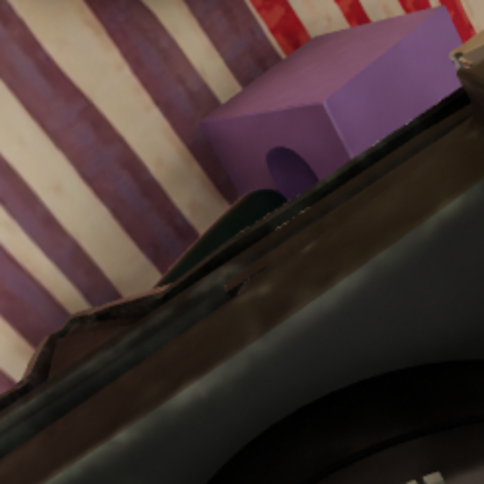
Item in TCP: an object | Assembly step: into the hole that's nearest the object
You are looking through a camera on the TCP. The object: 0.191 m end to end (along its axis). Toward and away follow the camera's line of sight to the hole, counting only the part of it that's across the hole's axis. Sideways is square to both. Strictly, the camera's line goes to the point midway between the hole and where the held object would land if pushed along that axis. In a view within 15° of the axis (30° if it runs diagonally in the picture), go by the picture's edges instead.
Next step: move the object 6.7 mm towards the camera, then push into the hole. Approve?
Not yet. Swing the object's back end 4.5 deg up in the image and 3.3 deg towards the camera, pivoting on its leading end. Then make that move, and guide it straight in.
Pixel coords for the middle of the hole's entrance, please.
x=298, y=185
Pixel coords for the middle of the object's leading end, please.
x=283, y=199
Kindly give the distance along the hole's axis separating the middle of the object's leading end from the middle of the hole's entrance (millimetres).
1.6 mm
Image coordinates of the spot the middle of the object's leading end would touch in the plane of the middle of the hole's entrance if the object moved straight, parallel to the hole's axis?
x=287, y=195
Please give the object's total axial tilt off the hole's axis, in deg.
5.6 deg
